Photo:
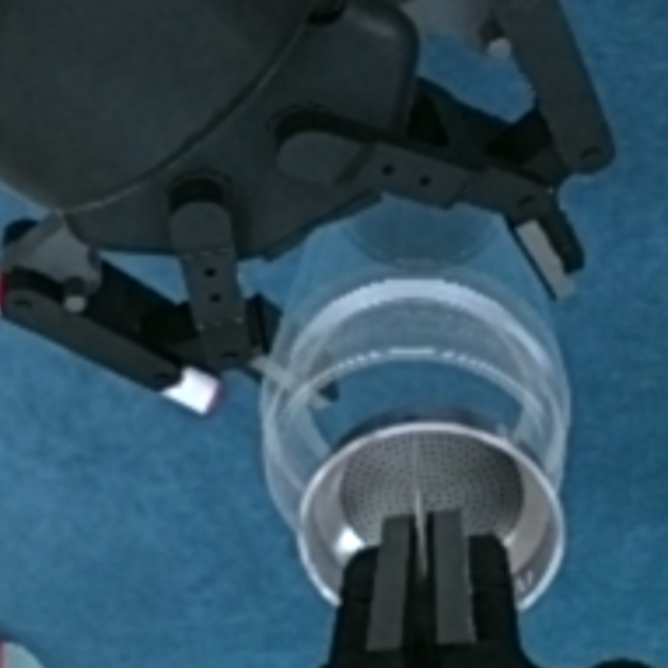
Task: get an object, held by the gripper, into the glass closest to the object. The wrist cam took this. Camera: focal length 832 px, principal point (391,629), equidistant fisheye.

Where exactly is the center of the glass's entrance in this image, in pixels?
(413,476)
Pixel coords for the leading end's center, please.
(431,498)
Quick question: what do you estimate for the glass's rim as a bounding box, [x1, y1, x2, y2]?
[278, 363, 548, 570]
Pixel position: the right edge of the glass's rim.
(548,480)
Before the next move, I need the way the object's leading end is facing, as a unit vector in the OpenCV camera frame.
[0.05, -0.68, 0.73]
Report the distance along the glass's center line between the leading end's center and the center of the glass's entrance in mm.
4.1 mm
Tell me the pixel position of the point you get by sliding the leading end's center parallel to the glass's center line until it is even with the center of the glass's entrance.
(431,485)
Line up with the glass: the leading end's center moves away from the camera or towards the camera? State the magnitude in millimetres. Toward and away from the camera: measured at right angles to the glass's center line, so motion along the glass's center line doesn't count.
2.3 mm towards
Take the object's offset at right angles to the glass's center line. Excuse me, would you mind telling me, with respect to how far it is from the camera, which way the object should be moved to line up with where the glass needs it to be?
Nearer the camera
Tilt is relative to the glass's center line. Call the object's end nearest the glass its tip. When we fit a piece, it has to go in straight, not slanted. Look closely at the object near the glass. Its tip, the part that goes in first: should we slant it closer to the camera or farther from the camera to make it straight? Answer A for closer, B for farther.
A
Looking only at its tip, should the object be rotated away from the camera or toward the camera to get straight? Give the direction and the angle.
Toward the camera, 6°
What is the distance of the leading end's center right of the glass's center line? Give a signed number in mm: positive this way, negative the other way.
3.8
